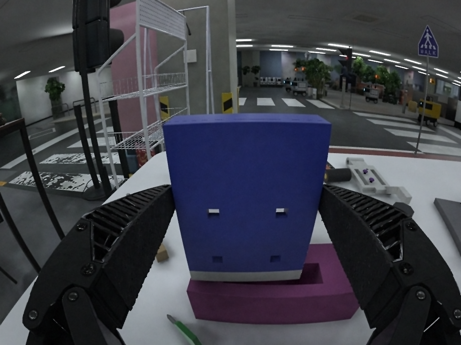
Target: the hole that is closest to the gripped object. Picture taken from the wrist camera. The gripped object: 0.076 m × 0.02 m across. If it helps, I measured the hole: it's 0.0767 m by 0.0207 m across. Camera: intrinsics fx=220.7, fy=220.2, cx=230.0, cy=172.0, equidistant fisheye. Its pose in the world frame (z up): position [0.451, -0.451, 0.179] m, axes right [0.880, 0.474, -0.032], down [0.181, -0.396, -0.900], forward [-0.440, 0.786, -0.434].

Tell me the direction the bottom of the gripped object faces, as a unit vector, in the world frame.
[-0.01, 0.00, -1.00]
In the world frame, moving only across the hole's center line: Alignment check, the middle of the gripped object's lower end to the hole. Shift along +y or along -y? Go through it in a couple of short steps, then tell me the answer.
Move right ≈ 18.7 mm, along [0.94, 0.33, 0.00]
Move to the far side ≈ 1.9 mm, along [-0.33, 0.94, 0.00]
y: 18.7 × 0.33 + 1.9 × 0.94 = 8.0 mm
Answer: +y
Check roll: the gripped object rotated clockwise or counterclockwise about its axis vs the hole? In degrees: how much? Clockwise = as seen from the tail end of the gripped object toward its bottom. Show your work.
Across its bottom, its midline runs from (193, 269) to (297, 268)
Matched to the hole, that would run from (194, 266) to (297, 271)
So it's rolled about 4° counterclockwise
Answer: Counterclockwise, 4 degrees
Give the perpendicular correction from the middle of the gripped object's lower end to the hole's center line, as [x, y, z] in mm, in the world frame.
[17.1, 8.0, 0.0]
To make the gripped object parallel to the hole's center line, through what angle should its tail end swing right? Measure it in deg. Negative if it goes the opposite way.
0
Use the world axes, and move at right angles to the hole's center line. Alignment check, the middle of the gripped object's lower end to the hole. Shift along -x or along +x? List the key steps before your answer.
Move right ≈ 18.7 mm, along [0.94, 0.33, 0.00]
Move to the far side ≈ 1.9 mm, along [-0.33, 0.94, 0.00]
x: 18.7 × 0.94 + 1.9 × -0.33 = 17.0 mm
Answer: +x
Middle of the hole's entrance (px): (271, 273)
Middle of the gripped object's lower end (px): (245, 270)
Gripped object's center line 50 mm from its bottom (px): (246, 217)
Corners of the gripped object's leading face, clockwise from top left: (195, 259), (294, 258), (299, 279), (191, 280)
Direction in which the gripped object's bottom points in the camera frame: [0.03, 0.90, 0.44]
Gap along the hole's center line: 4.2 mm
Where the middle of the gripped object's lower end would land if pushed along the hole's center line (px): (245, 274)
